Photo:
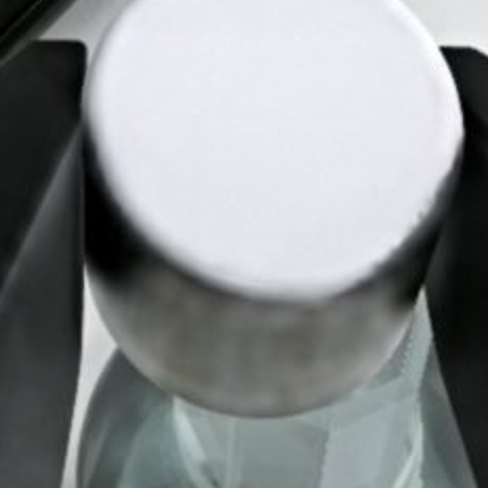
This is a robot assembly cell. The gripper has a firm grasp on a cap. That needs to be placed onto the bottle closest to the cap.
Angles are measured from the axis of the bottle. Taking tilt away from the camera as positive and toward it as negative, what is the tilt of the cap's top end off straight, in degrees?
-7.2°

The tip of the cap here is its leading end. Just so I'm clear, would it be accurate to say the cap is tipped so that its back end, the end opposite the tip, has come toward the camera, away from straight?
Yes

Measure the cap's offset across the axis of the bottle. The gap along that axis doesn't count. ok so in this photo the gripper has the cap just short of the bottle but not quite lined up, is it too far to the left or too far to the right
too far to the left

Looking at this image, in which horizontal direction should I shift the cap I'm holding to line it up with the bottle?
To the right.

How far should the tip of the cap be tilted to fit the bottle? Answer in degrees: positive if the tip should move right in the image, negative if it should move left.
+1.7°

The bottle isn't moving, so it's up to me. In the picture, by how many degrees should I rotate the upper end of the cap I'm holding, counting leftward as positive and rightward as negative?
1.7°

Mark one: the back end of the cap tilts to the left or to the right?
right
